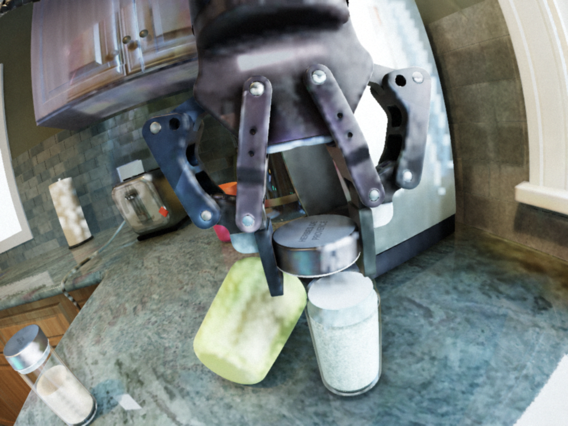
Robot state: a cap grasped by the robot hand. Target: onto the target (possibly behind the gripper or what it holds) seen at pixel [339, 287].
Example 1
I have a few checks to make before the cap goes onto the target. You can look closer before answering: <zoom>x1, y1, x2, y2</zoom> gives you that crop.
<zoom>230, 200, 400, 370</zoom>
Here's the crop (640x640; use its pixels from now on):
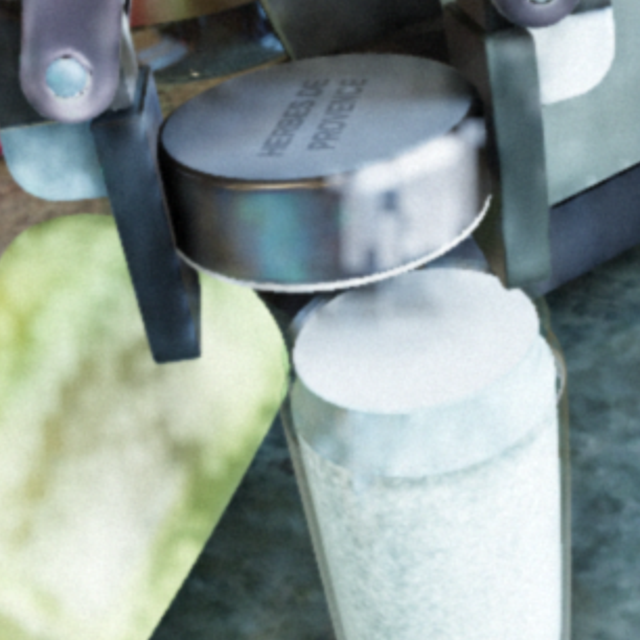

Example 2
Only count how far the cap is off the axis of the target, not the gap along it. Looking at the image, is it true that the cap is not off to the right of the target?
Yes

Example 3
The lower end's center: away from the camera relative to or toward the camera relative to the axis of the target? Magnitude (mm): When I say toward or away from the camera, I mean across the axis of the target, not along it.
Away, 1.3 mm

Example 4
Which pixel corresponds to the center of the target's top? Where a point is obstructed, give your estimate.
(414, 328)

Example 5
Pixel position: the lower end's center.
(329, 204)

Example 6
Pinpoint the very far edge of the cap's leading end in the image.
(321, 140)

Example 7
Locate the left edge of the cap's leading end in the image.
(169, 226)

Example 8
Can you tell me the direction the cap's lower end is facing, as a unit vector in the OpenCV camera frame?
[0.18, 0.94, 0.29]

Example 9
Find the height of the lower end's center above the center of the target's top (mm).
22.4 mm

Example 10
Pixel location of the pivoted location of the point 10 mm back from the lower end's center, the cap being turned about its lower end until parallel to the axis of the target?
(316, 139)

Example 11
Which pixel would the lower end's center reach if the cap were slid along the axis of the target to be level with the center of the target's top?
(355, 334)
